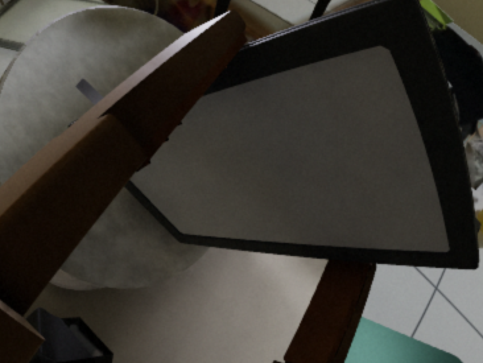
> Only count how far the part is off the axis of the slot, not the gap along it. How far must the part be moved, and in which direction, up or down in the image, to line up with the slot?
17.4 mm up

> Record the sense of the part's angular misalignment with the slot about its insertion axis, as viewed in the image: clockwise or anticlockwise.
clockwise

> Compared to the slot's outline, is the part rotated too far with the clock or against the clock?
with

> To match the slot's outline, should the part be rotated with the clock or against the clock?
against

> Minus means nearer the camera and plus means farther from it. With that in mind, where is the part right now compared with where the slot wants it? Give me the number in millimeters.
-11.8 mm
